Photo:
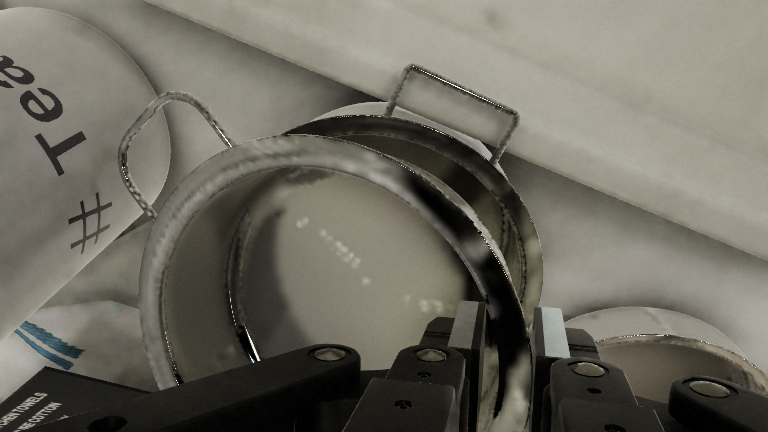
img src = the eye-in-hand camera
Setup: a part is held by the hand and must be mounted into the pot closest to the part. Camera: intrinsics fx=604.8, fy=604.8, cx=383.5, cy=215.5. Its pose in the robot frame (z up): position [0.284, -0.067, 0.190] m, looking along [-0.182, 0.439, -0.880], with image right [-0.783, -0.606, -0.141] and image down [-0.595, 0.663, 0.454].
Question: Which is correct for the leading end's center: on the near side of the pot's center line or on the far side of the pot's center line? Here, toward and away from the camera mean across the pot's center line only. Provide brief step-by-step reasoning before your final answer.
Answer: Leading end at (362, 301), pot at (371, 275)
Gap along the axis ≈ 15.6 mm
Pushed straight in, it lands at (371, 272)
Its miss has a component of 3.0 px to the near side
Scale that way ≈ 2.74 px/mm
Offset = 3.0 / 2.74 = 1.1 mm
=> near side

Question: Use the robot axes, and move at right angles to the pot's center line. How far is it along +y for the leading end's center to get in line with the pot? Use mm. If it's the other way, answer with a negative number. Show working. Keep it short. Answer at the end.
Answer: Move right ≈ 0.6 mm, along [-0.92, -0.40, 0.00]
Move to the far side ≈ 1.1 mm, along [-0.40, 0.92, 0.00]
y: 0.6 × -0.4 + 1.1 × 0.92 = 0.8 mm
=> 0.8

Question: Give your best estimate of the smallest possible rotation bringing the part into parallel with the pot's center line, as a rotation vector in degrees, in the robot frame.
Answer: [-2, -17, 0]

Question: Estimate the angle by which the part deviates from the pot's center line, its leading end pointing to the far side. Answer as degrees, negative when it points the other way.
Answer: 8

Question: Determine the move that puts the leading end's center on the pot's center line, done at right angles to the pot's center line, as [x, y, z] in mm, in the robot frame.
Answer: [-0.9, 0.8, 0.0]

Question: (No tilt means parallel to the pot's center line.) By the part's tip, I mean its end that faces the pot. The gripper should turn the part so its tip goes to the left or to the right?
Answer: So the tip goes to the left.

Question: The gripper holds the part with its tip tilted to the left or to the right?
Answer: The tip is tilted to the right.
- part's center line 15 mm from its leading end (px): (340, 323)
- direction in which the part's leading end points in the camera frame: [0.35, -0.24, 0.91]
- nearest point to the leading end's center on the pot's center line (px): (363, 305)
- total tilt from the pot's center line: 17°
